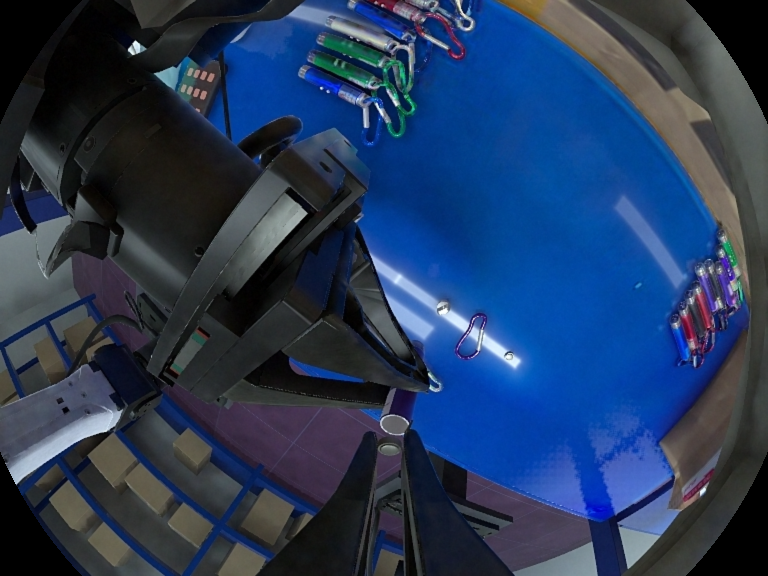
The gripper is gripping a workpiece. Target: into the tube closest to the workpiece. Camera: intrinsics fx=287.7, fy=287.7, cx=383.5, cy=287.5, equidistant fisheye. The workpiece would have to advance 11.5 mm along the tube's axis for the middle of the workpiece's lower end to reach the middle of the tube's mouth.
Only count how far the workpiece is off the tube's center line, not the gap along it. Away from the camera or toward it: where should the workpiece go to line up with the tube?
Away from it
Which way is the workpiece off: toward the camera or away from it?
Toward the camera, 2.3 mm.
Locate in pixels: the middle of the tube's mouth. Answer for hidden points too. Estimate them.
(394, 425)
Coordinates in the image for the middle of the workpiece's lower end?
(389, 442)
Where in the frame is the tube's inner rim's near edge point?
(397, 416)
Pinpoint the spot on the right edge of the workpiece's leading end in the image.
(401, 444)
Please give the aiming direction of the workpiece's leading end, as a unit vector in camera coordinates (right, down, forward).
[0.04, -0.38, 0.92]
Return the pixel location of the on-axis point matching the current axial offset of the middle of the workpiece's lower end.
(388, 446)
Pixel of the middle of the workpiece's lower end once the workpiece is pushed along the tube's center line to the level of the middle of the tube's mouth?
(396, 421)
